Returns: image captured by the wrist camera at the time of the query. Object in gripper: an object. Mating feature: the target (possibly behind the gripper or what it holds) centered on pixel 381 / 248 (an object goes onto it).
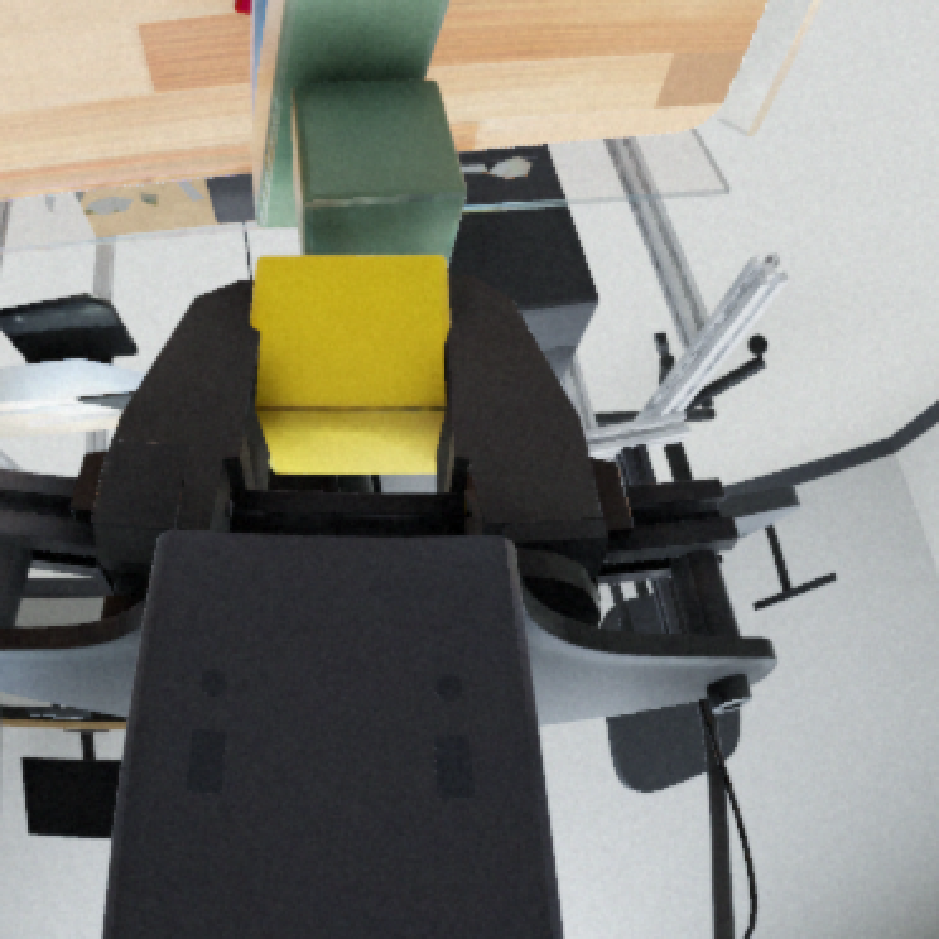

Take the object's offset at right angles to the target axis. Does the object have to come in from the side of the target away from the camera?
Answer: No

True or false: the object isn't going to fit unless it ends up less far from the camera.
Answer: False

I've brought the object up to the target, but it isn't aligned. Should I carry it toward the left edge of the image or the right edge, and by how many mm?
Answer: The right edge, 6.0 mm

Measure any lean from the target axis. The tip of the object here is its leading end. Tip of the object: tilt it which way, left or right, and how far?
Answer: 8° to the left

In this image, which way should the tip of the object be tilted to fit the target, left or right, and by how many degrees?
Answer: Left, 8 degrees

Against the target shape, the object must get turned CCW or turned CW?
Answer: CW

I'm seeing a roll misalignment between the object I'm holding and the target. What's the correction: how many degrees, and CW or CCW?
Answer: 5° CW
